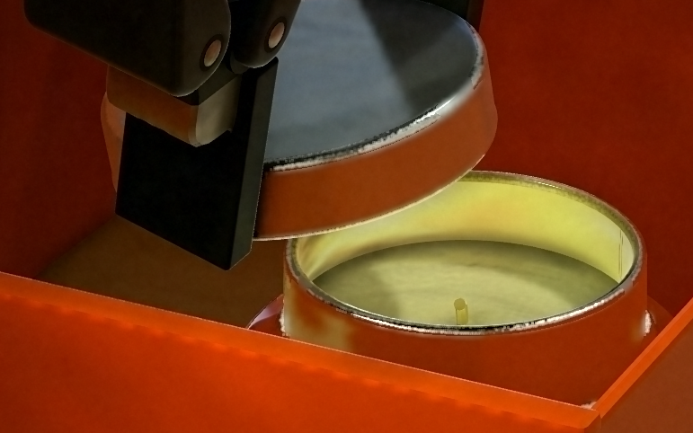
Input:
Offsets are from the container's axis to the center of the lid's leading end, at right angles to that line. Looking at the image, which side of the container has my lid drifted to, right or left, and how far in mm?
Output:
Left, 25.9 mm

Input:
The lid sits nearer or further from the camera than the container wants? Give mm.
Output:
Further, 14.4 mm.

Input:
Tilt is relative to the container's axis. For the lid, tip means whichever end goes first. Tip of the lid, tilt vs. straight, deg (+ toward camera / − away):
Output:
-2°

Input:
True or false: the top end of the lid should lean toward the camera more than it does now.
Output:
False

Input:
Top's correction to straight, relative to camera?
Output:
2° away from the camera.

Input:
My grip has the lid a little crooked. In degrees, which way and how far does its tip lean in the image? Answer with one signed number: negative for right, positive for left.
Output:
-8°

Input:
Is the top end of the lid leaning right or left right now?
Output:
Left

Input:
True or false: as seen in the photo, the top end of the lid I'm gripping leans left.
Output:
True
